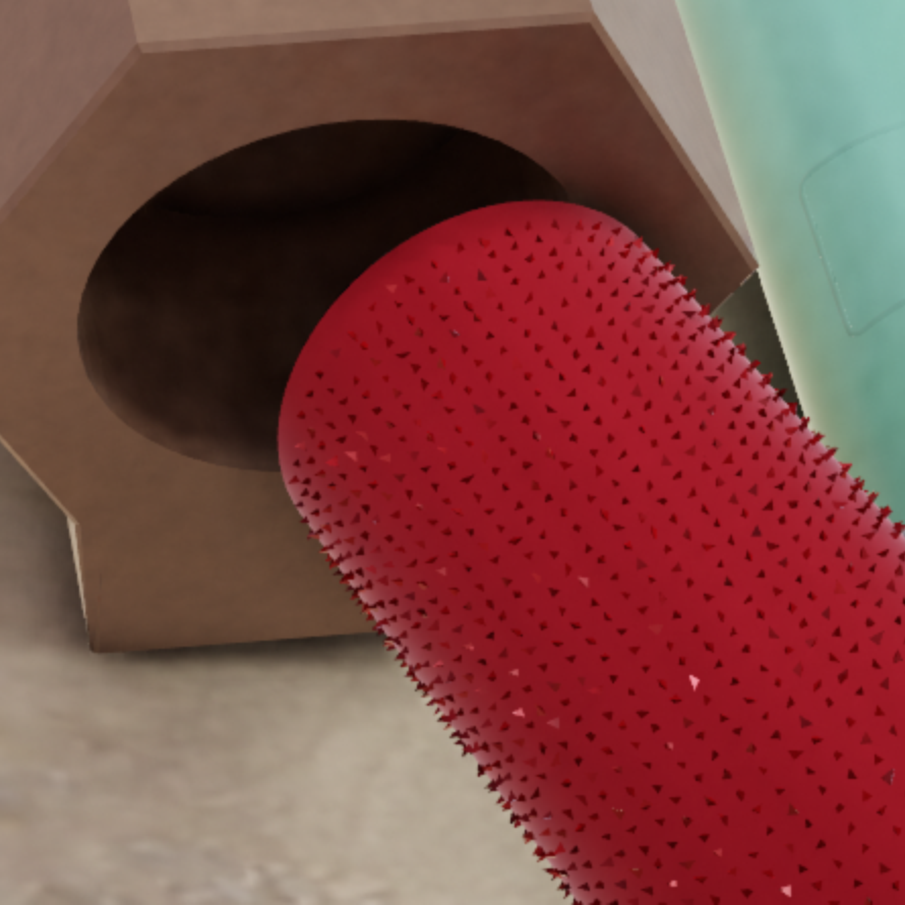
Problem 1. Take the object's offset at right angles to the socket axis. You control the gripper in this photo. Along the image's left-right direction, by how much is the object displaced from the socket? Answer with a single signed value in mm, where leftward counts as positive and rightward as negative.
-10.0 mm
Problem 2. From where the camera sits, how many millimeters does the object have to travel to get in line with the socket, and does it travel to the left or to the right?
10.0 mm, to the left
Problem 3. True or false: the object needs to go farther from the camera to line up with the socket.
False
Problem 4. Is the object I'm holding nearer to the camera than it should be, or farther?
It's farther than it should be.
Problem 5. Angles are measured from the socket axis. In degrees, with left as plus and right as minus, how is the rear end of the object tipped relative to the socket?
-16°
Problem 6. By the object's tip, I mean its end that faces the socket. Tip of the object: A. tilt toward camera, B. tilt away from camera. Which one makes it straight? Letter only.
A
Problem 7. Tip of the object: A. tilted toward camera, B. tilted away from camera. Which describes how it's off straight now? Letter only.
B
